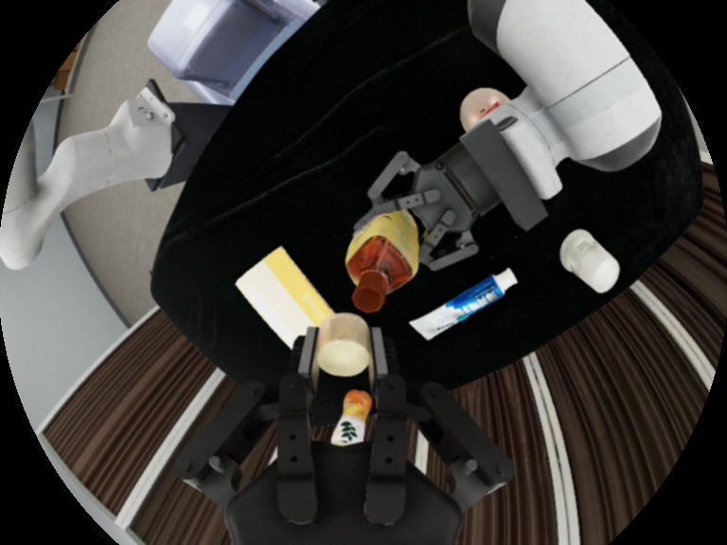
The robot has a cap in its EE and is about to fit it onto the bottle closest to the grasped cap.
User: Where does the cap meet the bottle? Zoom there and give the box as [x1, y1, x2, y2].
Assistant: [290, 270, 430, 410]
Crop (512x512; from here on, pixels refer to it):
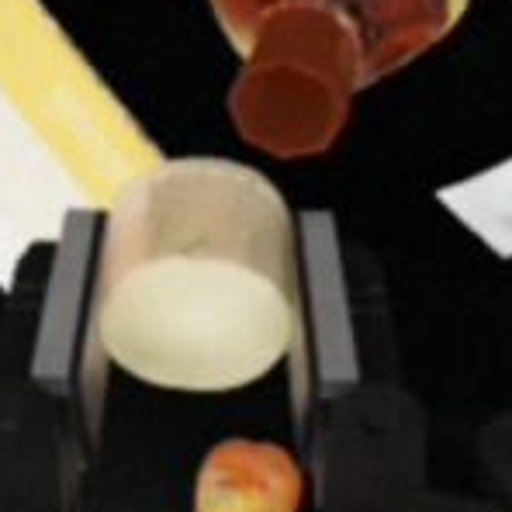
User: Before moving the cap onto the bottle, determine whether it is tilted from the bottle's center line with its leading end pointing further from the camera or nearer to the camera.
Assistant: further
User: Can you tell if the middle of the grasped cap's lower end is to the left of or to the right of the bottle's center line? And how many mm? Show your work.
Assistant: Leading end at (197, 224), bottle at (285, 109)
Gap along the axis ≈ 37.1 mm
Pushed straight on, it lands at (244, 106)
Its miss has a component of 39.4 px to the left
Scale that way ≈ 4.95 px/mm
Offset = 39.4 / 4.95 = 8.0 mm
Final answer: left, 8.0 mm
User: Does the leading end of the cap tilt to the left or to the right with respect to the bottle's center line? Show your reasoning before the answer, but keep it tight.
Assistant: Leading end at (197, 224)
20 mm back along its center line: (195, 306)
If it were straight, that would be at (164, 307)
The difference has a component of 28.8 px to the right
At about 6.49 px/mm, that's 28.8 / 6.49 = 4.4 mm
Its rear end leans asin(4.4 / 20) = 13° that way, so its leading end points to the left
Final answer: left
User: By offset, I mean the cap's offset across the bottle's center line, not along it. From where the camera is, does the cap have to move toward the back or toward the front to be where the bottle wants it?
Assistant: front
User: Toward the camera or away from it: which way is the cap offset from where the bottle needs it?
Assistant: Away
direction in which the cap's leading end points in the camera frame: [-0.05, -0.44, 0.90]
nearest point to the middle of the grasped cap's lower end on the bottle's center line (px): (245, 230)
